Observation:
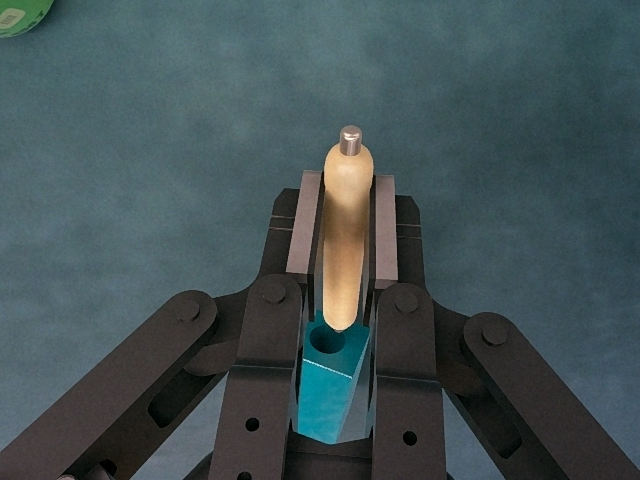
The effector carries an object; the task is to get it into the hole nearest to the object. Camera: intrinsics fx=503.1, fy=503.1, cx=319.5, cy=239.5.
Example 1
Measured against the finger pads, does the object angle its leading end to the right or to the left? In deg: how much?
0.0°
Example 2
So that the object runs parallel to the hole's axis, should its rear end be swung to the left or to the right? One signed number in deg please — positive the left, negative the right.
-4.3
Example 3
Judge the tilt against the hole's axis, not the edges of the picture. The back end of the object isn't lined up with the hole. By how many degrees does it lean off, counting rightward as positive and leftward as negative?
-4.3°
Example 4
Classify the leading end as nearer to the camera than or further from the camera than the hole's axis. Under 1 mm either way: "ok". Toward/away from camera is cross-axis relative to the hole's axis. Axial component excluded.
Further
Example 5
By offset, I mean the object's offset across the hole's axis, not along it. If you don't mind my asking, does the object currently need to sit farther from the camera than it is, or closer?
closer
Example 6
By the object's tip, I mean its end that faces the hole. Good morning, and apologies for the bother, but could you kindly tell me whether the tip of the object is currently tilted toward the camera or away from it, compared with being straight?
Away
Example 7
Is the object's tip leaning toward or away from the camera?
It's leaning away from the camera.
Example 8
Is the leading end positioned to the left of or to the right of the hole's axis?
Right
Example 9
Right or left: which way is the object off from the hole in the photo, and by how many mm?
Right, 3.6 mm
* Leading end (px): (338, 329)
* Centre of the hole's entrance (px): (327, 339)
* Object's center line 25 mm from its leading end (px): (340, 295)
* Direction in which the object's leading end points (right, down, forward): [0.00, 0.63, 0.78]
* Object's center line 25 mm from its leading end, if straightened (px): (348, 283)
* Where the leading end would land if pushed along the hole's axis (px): (338, 332)
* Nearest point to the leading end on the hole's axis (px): (328, 335)
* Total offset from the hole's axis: 0.0058 m
